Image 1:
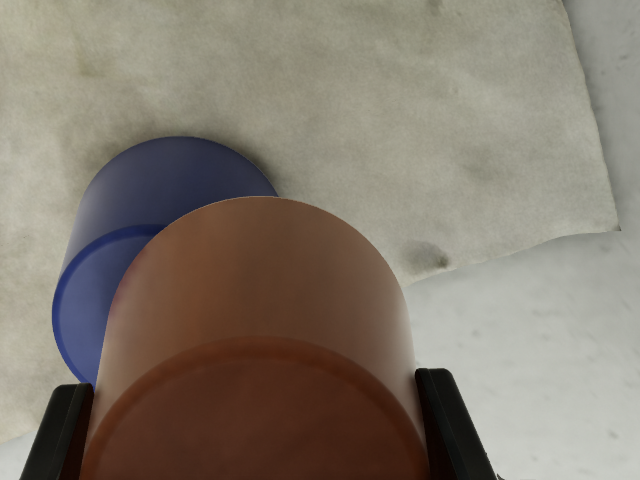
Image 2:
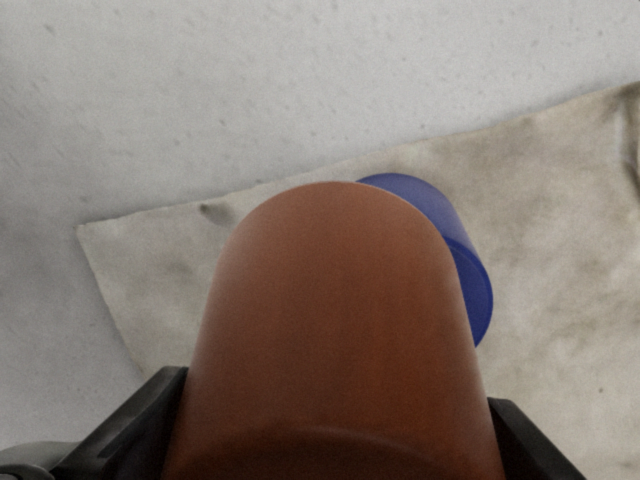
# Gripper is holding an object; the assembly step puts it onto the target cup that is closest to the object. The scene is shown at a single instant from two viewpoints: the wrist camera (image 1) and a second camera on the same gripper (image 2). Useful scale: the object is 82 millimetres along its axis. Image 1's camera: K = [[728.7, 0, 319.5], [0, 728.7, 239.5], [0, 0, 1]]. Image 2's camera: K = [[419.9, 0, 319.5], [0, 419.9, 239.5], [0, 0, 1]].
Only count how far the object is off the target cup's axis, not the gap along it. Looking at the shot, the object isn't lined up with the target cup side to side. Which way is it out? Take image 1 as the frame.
Right
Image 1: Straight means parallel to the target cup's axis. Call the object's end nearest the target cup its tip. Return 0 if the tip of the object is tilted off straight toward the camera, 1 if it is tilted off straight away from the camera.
1
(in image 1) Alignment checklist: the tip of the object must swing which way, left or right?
left
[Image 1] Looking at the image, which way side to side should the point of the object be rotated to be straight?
Left
